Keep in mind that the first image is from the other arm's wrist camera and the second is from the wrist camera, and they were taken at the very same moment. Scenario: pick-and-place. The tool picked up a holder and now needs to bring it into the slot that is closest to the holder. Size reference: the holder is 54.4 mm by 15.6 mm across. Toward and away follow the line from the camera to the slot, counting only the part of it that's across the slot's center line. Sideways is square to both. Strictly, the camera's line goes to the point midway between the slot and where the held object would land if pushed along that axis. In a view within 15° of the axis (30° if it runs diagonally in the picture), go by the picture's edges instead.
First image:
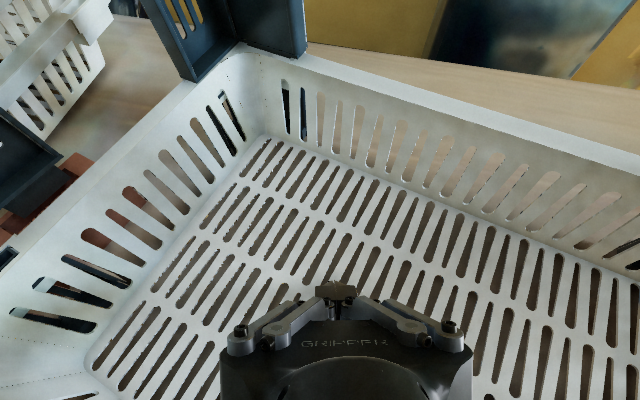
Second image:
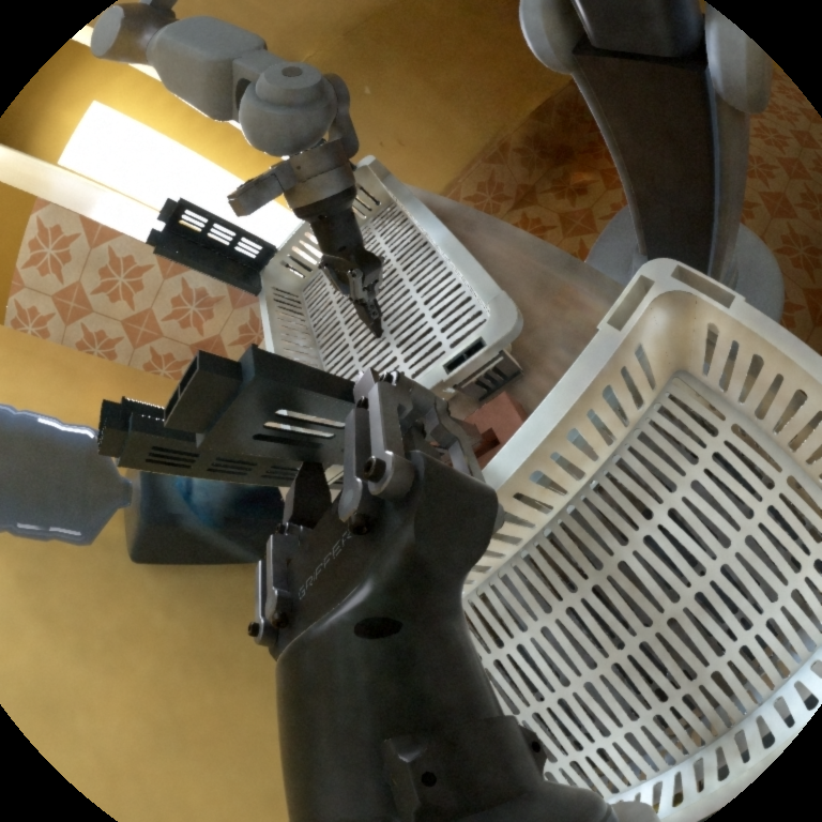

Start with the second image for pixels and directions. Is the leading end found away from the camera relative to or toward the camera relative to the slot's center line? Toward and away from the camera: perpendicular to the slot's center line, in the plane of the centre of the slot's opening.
away
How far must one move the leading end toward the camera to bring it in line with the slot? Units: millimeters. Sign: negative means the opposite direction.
6
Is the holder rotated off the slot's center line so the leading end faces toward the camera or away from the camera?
away
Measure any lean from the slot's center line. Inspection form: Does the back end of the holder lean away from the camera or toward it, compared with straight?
The back end leans 2° toward the camera.
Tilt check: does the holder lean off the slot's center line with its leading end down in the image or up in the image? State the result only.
up
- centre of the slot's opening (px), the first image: (40, 200)
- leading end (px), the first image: (45, 194)
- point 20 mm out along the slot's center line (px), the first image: (16, 185)
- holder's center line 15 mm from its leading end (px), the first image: (26, 183)
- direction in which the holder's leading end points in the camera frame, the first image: [0.05, 0.50, 0.86]
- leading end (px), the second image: (461, 450)
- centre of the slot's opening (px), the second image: (469, 452)
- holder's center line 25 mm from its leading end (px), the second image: (448, 448)
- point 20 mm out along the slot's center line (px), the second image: (459, 449)
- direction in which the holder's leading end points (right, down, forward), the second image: [0.56, 0.18, 0.81]
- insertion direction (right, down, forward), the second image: [0.57, 0.22, 0.79]
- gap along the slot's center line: 4 mm
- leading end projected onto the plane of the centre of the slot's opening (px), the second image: (463, 451)
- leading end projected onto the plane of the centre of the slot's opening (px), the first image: (49, 197)
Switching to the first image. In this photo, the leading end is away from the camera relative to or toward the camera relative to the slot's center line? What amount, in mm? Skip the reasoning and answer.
toward, 4 mm
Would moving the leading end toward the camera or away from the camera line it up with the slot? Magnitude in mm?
away, 4 mm
